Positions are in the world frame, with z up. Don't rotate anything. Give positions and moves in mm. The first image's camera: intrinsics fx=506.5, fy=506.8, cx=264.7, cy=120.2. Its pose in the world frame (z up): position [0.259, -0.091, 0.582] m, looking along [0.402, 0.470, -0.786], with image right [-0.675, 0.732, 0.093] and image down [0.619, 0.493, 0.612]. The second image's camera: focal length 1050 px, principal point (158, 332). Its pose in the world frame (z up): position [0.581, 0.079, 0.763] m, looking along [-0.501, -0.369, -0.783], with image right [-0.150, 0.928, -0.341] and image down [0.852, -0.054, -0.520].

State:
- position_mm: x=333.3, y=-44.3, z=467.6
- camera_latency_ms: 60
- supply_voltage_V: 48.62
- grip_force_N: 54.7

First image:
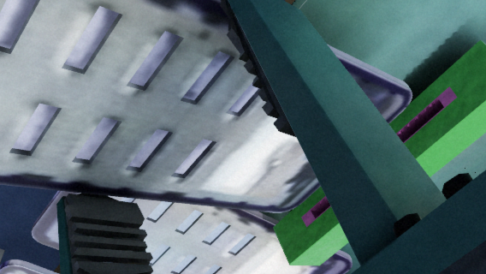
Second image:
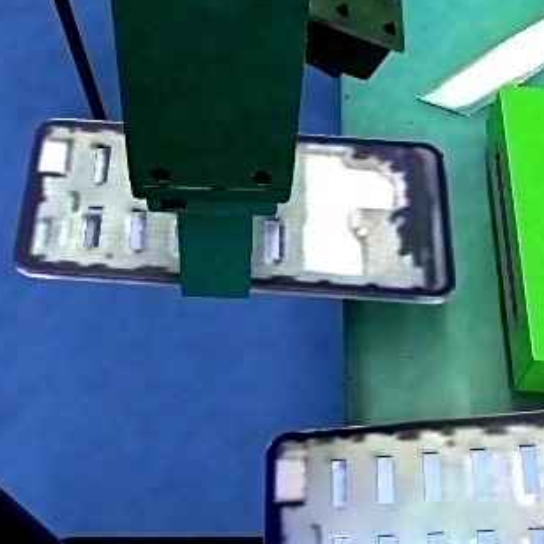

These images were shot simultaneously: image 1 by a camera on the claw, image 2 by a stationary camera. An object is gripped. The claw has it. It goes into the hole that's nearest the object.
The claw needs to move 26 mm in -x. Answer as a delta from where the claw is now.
x=-26.0, y=0.0, z=0.0
